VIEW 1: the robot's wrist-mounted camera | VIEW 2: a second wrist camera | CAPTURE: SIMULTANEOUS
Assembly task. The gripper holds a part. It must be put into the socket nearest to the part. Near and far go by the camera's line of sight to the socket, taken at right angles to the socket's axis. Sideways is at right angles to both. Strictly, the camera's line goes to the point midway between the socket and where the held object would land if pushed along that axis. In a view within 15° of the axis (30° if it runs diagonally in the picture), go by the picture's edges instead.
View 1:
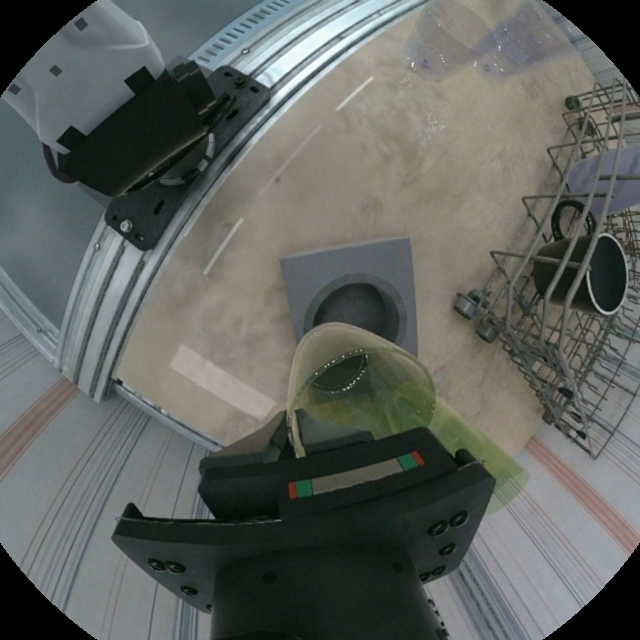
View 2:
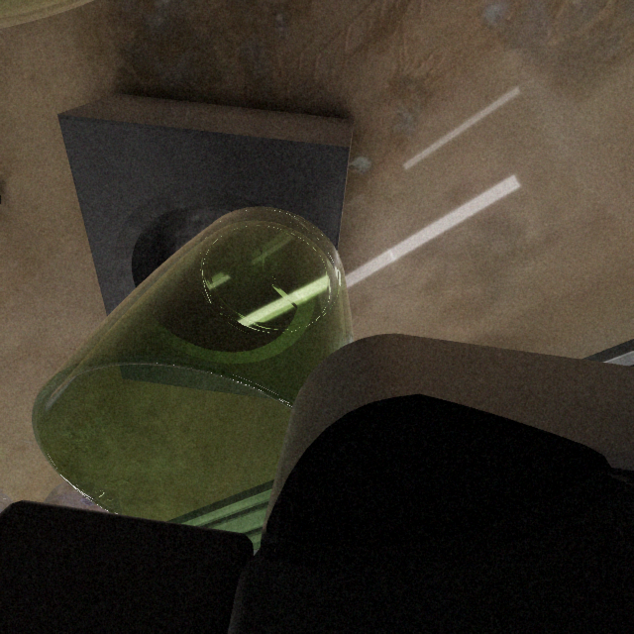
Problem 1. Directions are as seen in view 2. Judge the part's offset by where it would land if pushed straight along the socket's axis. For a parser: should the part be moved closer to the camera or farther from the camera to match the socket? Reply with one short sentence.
It should be moved farther from the camera.
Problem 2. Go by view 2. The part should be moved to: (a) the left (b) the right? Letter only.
a
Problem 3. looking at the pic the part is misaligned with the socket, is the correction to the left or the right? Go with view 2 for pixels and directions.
to the left
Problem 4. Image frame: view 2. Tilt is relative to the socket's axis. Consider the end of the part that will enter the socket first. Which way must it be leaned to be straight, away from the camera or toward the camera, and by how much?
Away from the camera, 3°
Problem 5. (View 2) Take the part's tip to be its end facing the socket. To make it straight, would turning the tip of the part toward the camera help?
No
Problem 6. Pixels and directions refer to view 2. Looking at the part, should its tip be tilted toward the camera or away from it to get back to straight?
away
